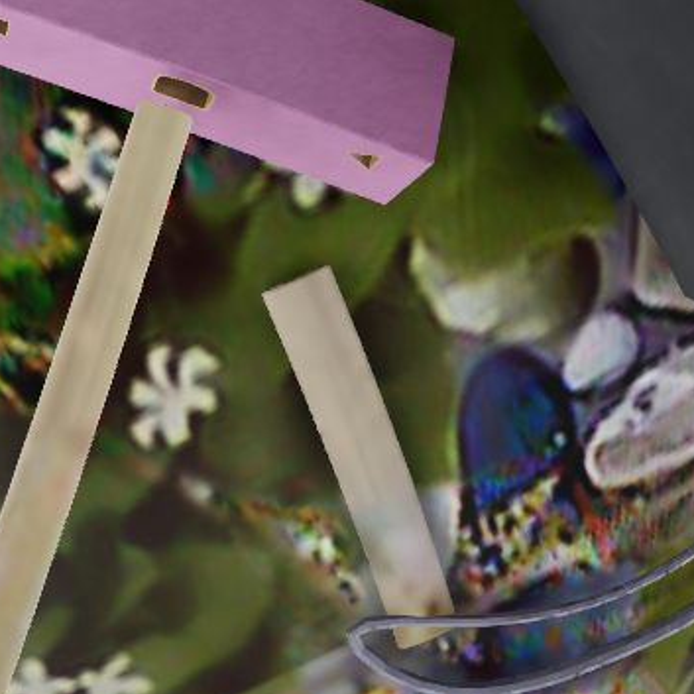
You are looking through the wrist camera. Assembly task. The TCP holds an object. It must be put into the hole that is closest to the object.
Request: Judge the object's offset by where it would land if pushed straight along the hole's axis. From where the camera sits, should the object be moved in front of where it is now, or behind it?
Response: behind
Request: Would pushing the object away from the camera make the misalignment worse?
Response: No
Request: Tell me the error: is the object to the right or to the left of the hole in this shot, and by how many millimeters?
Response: To the left, 2.1 millimeters
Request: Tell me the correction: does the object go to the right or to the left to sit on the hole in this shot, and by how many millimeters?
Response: To the right, 2.1 millimeters
